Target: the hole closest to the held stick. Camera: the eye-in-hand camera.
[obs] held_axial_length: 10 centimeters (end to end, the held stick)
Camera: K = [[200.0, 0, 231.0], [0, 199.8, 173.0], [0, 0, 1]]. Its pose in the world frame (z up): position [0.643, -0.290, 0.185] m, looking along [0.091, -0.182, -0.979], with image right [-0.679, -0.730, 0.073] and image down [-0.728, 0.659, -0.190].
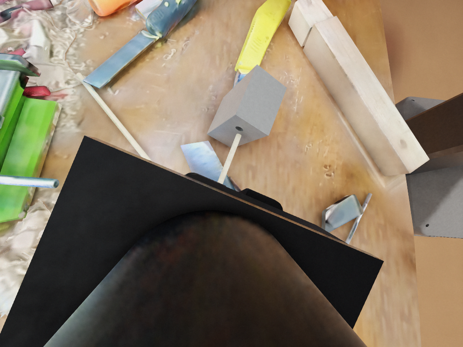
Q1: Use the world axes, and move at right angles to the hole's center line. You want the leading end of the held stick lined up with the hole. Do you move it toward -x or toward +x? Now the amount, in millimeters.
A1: +x, 1.3 mm
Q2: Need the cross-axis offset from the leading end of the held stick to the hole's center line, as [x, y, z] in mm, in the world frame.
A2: [1.3, 0.6, 7.1]
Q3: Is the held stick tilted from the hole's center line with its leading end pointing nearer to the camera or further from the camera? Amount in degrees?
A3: Further, 3.5°
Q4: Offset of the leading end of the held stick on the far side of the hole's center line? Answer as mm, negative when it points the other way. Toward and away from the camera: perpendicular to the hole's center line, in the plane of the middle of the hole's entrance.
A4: 7.0
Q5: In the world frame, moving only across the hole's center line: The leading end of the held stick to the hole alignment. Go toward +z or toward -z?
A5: +z
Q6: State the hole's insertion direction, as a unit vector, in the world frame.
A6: [0.43, -0.90, 0.00]
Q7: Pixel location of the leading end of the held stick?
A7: (238, 135)
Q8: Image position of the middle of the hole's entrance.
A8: (239, 128)
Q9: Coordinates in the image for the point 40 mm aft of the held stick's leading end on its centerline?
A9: (223, 175)
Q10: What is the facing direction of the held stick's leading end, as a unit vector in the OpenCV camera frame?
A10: [0.34, -0.90, 0.26]
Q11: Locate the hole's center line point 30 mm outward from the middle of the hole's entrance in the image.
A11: (226, 159)
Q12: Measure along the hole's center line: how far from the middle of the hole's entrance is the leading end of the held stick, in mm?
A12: 2.5 mm
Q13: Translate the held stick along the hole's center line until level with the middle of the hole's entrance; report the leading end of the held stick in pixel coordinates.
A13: (239, 132)
